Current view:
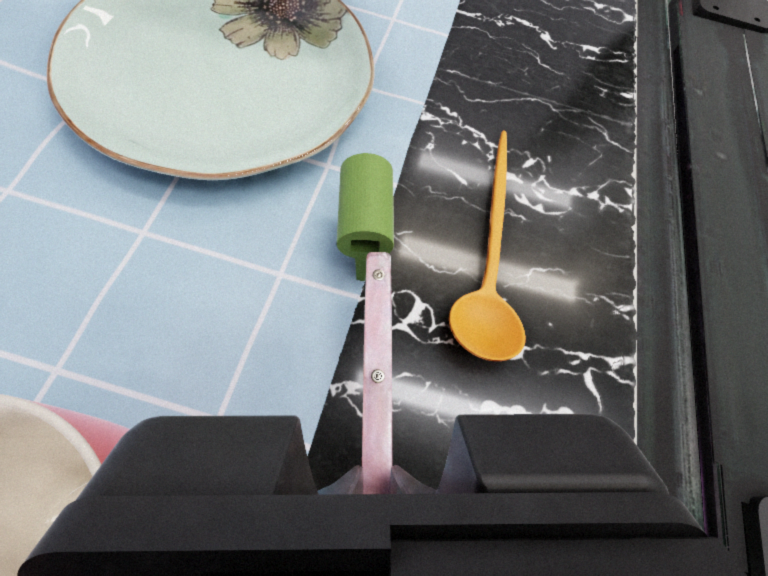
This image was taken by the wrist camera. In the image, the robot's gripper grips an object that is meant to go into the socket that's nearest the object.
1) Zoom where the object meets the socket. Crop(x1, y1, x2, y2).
crop(320, 210, 450, 340)
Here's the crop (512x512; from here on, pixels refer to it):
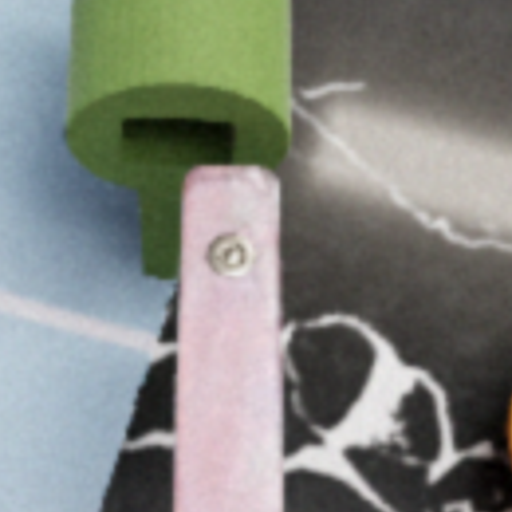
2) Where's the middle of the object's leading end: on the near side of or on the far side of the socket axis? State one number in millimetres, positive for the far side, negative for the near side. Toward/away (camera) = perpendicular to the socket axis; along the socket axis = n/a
-4
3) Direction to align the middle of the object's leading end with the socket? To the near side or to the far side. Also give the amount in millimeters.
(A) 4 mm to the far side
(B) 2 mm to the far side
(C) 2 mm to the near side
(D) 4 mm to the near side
A
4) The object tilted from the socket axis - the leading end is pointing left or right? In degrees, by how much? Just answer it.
Right, 0.1°
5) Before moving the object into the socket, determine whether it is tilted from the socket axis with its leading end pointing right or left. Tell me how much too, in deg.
Right, 0.1°
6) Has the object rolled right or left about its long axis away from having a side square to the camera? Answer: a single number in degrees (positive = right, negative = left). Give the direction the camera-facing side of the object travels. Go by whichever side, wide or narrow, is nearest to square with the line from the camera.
2.2
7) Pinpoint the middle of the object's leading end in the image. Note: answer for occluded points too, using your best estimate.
(230, 179)
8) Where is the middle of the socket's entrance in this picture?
(178, 142)
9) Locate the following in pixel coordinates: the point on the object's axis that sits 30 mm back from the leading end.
(228, 414)
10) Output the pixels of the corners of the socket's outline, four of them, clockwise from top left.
(122, 115), (239, 121), (231, 168), (119, 163)
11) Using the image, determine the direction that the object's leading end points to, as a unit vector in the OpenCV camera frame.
[0.00, -0.91, 0.41]
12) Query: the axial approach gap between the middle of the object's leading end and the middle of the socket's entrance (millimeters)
7 mm
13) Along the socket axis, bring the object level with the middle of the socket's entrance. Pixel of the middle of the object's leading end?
(230, 128)
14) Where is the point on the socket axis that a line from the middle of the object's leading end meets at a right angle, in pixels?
(177, 192)
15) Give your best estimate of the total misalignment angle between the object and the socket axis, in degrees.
0.1°
